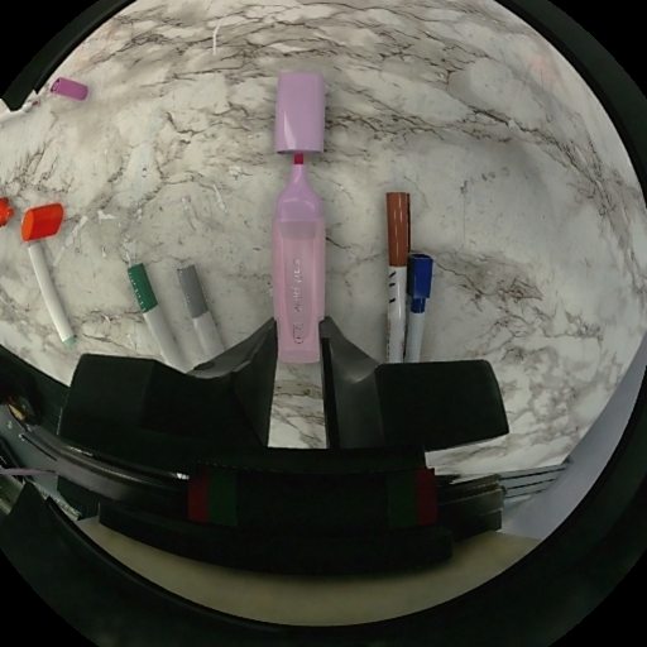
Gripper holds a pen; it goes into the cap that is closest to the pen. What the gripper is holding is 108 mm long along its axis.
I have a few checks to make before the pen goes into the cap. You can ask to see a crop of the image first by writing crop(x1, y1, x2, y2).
crop(230, 100, 360, 230)
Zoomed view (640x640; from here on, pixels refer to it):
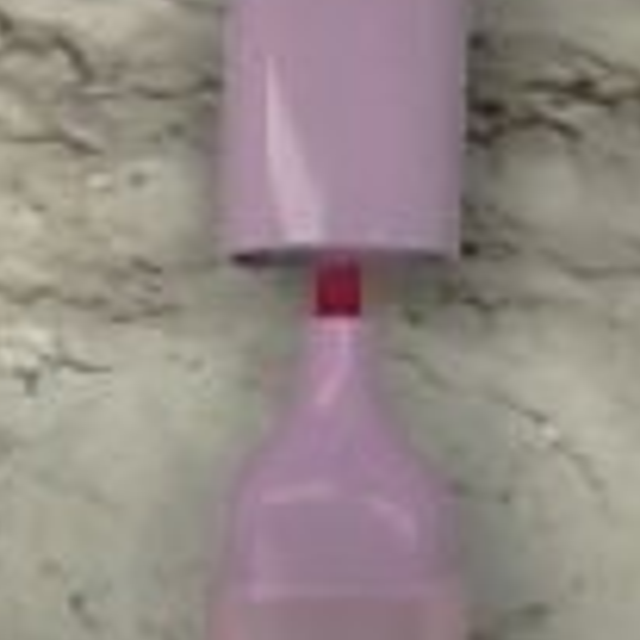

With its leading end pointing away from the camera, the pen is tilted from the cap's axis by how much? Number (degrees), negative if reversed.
-1

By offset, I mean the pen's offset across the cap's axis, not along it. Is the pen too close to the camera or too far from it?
Too close

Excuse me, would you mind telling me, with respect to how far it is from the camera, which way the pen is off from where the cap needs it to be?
Too near the camera

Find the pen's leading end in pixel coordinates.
(339, 261)

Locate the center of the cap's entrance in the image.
(339, 257)

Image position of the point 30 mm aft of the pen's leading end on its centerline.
(336, 572)

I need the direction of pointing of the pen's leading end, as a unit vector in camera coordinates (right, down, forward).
[0.02, -0.88, -0.47]

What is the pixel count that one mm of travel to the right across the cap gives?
9.9

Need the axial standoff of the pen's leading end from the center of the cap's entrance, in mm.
3 mm

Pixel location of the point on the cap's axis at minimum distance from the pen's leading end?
(339, 281)

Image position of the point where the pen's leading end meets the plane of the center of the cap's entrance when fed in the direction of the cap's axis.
(340, 235)

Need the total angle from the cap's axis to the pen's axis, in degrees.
1 degree
